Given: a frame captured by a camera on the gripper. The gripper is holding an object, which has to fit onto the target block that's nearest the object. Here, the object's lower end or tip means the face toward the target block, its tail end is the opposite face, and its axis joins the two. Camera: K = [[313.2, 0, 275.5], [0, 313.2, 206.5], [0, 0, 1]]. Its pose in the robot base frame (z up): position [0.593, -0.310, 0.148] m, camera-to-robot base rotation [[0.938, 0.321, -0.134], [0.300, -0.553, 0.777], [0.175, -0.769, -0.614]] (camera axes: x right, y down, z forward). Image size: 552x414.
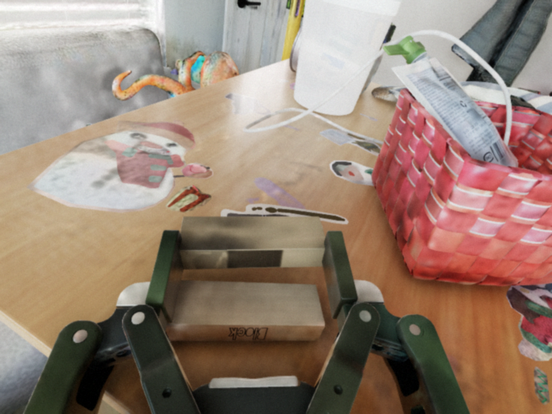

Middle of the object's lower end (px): [253, 250]
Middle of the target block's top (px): [247, 302]
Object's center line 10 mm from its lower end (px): [253, 238]
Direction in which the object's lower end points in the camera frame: [-0.09, 0.76, 0.64]
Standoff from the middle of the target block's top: 6.2 mm
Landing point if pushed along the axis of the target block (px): [251, 258]

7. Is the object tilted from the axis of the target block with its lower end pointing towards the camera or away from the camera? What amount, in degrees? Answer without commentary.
2° away

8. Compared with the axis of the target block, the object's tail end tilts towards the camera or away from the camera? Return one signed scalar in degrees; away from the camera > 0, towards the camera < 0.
-2

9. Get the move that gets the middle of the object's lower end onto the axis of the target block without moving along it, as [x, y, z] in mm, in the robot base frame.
[8.6, -27.1, 0.0]

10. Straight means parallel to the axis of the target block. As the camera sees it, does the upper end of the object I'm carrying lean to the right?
No

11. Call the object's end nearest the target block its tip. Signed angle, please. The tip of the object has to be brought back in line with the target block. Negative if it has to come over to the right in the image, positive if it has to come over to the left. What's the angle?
5°

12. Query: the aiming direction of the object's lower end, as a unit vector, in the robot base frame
[0.07, 0.04, -1.00]

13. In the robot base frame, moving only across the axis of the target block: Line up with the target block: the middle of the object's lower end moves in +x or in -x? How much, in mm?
8.6 mm +x

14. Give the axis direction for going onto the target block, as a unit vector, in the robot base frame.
[0.00, 0.00, -1.00]

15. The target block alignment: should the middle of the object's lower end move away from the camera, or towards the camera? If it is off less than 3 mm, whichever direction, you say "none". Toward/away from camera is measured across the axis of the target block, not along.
Towards

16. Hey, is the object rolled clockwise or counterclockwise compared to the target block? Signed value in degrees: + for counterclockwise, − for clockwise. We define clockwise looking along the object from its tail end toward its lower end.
+1
